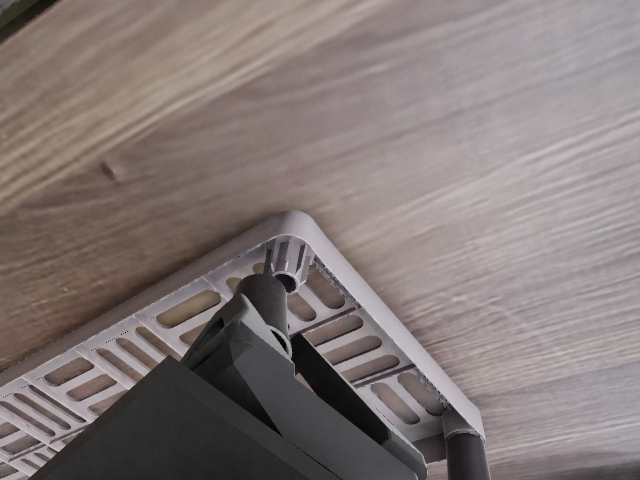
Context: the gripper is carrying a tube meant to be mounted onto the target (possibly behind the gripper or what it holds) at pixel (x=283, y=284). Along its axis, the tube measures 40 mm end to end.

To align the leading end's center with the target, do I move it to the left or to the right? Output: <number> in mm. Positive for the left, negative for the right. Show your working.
Leading end at (260, 294), target at (283, 284)
Gap along the axis ≈ 4.9 mm
Pushed straight on, it lands at (262, 286)
Its miss has a component of 19.3 px to the left
Scale that way ≈ 2.28 px/mm
Offset = 19.3 / 2.28 = 8.5 mm
Answer: -8.5
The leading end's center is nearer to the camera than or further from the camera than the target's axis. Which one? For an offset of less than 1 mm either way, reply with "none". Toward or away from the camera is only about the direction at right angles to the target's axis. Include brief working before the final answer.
Leading end at (260, 294), target at (283, 284)
Gap along the axis ≈ 4.9 mm
Pushed straight on, it lands at (262, 286)
Its miss has a component of 6.9 px further from the camera
Scale that way ≈ 1.64 px/mm
Offset = 6.9 / 1.64 = 4.2 mm
Answer: Further
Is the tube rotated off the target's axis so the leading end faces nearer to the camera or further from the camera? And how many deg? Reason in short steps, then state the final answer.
If it were straight, the tube would be seen about 45° from end-on
It's seen about 33° from end-on
Its rear end leans 45 - 33 = 12° nearer to the camera, so its leading end points further from the camera
Answer: 12° further
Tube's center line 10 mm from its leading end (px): (259, 307)
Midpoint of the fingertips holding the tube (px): (260, 325)
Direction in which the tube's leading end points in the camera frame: [-0.04, -0.46, 0.89]
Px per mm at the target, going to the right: 2.3
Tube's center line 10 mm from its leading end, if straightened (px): (256, 310)
